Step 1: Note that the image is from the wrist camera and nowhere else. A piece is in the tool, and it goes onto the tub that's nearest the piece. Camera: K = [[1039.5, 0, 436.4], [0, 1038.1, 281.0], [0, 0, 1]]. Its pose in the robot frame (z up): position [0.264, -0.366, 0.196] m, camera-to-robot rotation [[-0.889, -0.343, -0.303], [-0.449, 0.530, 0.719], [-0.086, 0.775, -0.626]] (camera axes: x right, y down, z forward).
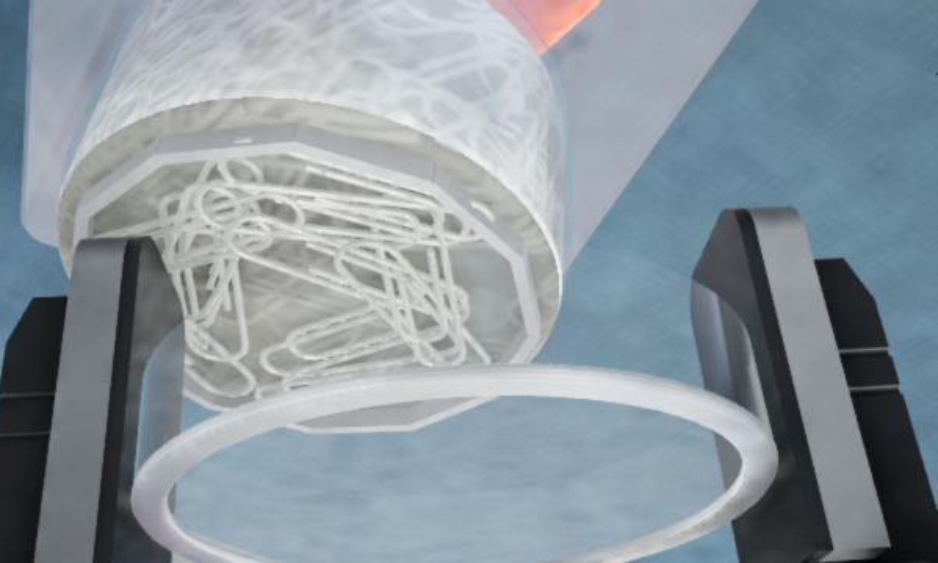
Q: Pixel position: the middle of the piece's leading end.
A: (448, 399)
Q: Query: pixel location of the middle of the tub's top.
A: (304, 313)
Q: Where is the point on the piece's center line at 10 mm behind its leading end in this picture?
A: (455, 493)
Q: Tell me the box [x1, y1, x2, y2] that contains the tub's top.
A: [69, 143, 537, 434]
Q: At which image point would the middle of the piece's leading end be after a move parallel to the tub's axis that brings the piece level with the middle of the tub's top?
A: (457, 299)
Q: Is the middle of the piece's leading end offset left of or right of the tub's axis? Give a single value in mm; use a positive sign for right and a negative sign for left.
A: +17.0
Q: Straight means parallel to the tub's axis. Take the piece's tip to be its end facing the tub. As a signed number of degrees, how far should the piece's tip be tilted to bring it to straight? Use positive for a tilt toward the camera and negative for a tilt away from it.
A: -7.7°
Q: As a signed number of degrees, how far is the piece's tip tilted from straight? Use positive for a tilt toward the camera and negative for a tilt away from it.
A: +7.7°
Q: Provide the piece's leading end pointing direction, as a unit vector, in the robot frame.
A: [0.20, -0.07, -0.98]
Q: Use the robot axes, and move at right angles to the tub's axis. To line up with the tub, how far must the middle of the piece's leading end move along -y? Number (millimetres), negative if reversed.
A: -12.2
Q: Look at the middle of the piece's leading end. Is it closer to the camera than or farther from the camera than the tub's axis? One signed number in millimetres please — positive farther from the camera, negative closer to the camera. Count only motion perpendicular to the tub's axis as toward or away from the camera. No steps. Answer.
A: -7.0
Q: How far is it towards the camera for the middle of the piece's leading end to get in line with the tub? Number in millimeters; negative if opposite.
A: -7.0
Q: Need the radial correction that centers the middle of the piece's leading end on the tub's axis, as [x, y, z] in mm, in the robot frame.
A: [13.7, 12.2, 0.0]
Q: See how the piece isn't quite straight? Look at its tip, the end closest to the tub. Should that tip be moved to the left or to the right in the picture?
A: Right
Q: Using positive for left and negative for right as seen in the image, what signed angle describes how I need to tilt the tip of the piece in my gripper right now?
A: -9.4°
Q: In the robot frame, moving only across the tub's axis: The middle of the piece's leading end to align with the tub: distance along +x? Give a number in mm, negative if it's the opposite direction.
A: +13.7
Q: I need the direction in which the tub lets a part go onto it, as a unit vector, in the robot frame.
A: [0.00, 0.00, -1.00]
